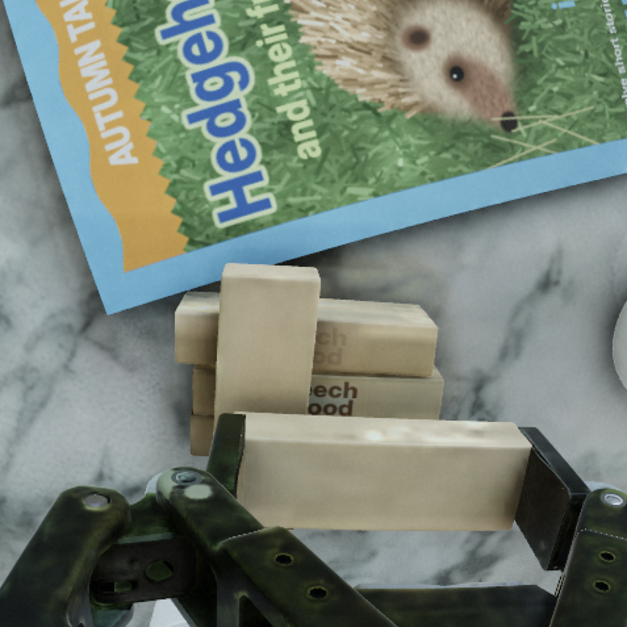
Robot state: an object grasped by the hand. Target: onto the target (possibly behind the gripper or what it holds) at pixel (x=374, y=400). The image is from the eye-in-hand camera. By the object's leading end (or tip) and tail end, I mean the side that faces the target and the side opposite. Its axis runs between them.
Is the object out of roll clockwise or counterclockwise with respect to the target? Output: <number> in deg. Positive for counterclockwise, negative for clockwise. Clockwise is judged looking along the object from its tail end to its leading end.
0

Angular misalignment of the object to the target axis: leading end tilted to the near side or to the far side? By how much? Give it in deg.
1 degree to the far side

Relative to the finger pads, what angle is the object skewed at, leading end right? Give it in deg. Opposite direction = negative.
0

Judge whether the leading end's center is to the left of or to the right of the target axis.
left

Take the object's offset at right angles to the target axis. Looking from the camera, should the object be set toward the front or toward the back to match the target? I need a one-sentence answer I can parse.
It should be set toward the front.

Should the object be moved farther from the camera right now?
No

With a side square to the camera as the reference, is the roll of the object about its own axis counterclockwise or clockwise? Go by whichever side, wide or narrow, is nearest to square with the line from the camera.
clockwise
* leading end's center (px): x=373, y=460
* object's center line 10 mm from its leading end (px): x=378, y=478
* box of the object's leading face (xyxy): [230, 410, 514, 501]
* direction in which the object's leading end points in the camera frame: [0.01, -0.33, 0.94]
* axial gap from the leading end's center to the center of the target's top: 2.33 cm
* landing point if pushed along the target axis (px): x=362, y=422
